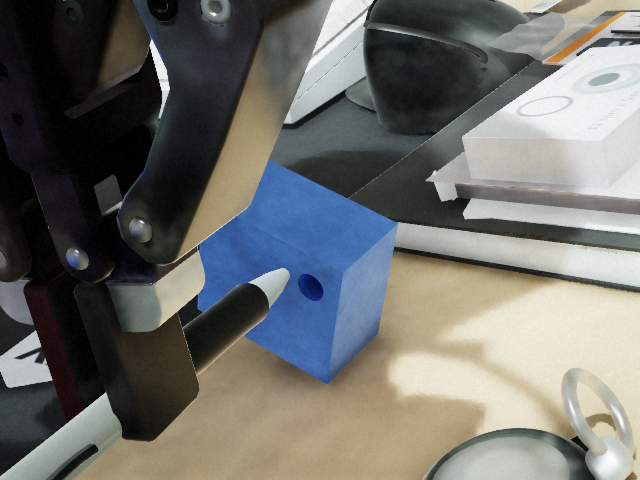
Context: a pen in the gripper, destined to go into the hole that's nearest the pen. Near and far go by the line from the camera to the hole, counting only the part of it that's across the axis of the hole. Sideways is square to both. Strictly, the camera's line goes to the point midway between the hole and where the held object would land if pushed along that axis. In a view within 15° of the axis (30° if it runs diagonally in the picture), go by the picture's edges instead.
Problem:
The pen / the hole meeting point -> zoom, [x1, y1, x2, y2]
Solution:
[210, 200, 360, 350]
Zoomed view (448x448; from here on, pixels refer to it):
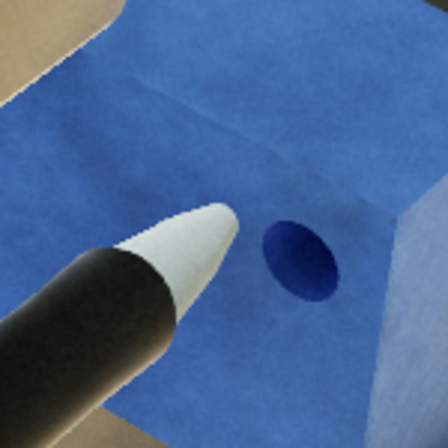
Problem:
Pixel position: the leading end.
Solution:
[221, 221]
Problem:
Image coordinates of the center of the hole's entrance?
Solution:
[300, 261]
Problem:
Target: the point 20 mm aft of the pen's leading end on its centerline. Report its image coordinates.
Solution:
[107, 315]
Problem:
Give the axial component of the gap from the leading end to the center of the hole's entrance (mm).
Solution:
3.2
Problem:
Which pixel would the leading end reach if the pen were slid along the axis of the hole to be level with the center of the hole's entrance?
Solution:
[241, 204]
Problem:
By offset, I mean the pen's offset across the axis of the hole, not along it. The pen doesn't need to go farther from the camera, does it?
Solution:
No, it doesn't.
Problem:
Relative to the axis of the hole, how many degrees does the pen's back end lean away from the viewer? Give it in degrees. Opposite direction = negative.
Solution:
-10
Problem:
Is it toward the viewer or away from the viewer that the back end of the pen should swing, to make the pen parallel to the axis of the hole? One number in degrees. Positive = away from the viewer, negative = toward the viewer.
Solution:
+10
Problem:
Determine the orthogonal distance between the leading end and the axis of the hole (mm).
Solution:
7.6
